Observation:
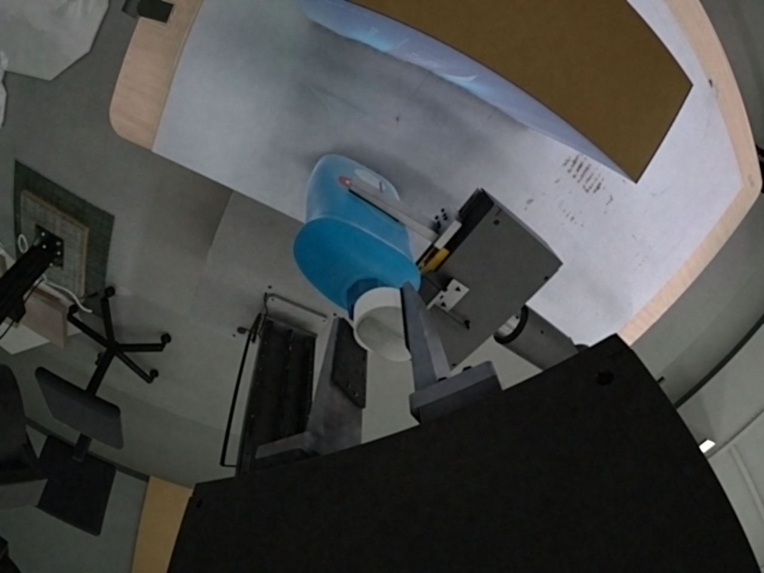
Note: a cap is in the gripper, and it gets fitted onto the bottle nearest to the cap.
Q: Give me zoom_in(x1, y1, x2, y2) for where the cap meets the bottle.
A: zoom_in(340, 240, 470, 370)
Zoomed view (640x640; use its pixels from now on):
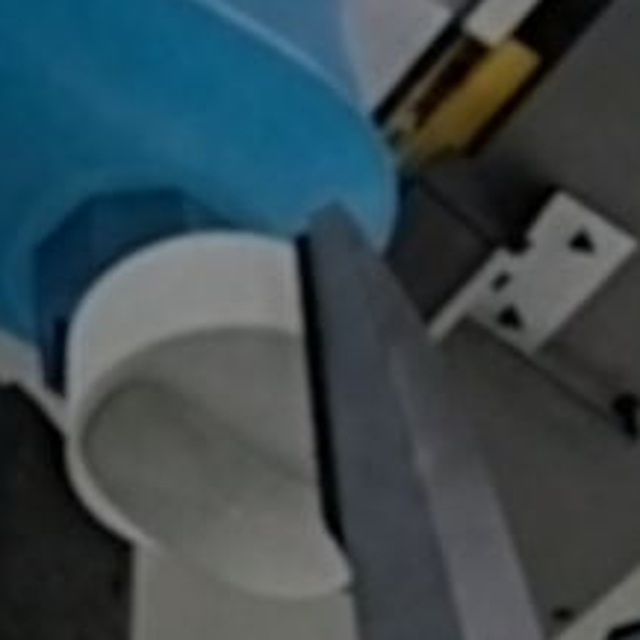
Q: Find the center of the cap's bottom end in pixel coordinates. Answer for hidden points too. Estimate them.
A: (215, 349)
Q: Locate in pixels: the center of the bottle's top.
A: (148, 345)
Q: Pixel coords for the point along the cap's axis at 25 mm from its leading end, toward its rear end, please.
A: (235, 516)
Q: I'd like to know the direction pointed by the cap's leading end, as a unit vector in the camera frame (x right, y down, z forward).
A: [-0.08, -0.60, 0.80]
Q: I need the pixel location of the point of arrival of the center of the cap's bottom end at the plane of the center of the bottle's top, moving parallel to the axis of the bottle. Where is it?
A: (211, 323)
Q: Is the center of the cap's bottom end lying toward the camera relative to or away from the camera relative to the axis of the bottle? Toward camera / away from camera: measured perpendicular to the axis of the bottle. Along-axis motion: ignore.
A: Toward
